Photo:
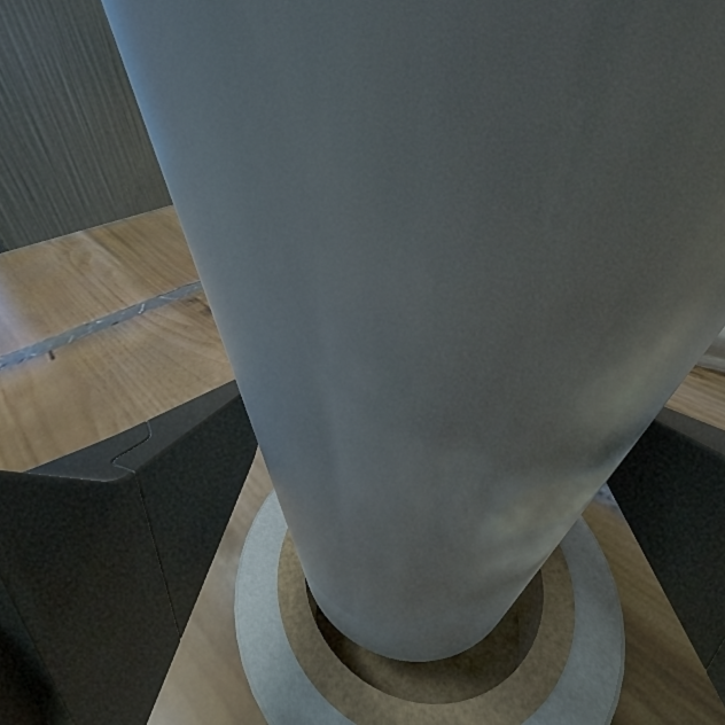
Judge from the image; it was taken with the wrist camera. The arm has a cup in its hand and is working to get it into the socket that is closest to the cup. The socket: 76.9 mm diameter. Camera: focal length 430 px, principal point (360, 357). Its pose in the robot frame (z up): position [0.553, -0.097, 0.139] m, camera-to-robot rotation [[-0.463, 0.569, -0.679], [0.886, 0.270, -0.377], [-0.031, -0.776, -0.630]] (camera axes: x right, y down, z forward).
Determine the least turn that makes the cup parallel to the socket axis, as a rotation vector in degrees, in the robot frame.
[1, 1, 0]

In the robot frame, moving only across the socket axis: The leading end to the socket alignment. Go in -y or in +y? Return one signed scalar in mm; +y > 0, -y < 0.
6.5

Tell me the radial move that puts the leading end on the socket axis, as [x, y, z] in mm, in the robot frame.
[3.5, 6.5, 0.0]

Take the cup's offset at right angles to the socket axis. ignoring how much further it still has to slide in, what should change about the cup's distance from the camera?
make it closer

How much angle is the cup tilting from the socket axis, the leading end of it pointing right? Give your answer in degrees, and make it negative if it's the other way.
-1

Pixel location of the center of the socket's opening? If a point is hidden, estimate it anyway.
(420, 559)

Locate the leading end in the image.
(407, 540)

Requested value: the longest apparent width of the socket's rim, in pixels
251

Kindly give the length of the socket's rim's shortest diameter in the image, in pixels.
226

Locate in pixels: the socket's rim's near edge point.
(409, 701)

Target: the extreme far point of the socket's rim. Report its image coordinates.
(428, 465)

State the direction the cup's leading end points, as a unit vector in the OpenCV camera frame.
[0.01, 0.78, 0.63]

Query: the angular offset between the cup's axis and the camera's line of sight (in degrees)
28

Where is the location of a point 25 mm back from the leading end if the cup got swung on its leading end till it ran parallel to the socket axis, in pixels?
(410, 498)

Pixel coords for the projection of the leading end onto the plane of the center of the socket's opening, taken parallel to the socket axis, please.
(406, 541)
